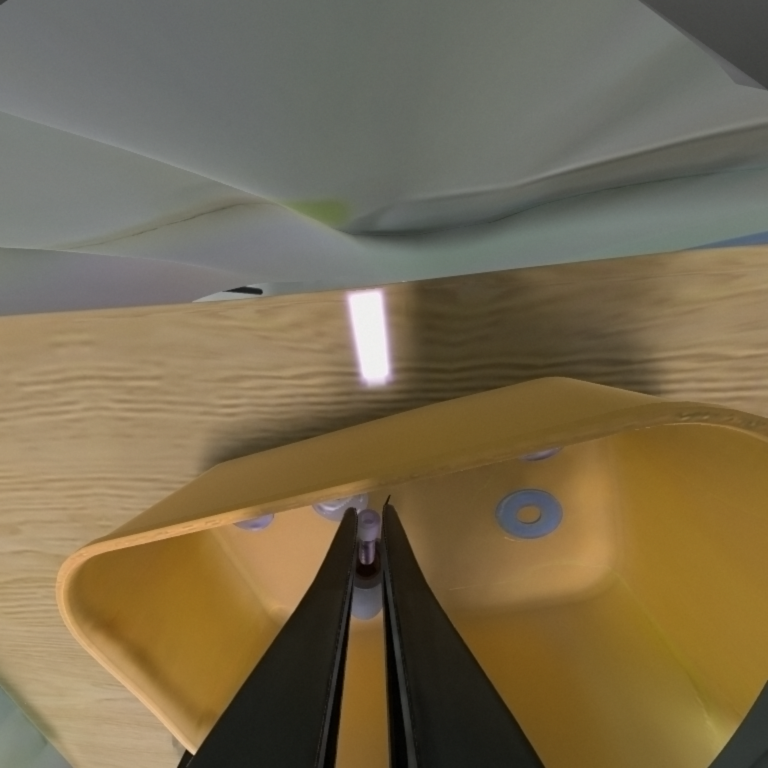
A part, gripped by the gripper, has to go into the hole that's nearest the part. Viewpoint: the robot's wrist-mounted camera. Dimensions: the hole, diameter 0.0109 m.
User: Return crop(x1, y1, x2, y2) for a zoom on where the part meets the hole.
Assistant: crop(310, 520, 410, 620)
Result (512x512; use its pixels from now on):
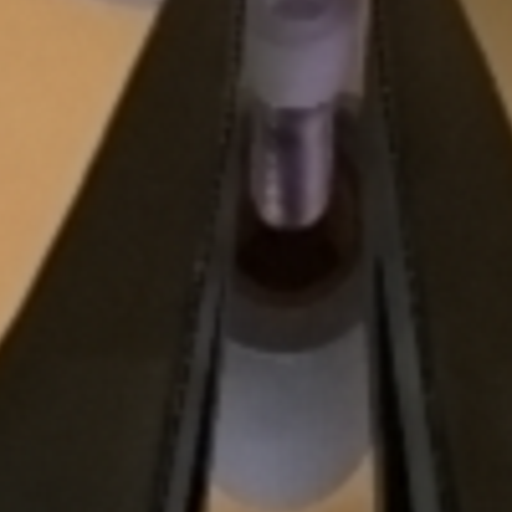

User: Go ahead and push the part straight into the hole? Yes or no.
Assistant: No. Tilt the part's back end 8 deg closer to the camera, pivoting on its leading end. Then push it straight in.
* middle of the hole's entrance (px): [289, 214]
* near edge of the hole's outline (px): [286, 292]
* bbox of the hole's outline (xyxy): [222, 143, 354, 290]
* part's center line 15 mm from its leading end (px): [296, 62]
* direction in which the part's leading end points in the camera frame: [-0.05, 0.93, 0.36]
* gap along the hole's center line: 3 mm
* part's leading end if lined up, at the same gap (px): [289, 192]
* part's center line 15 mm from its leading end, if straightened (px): [294, 88]
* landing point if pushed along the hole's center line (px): [290, 214]
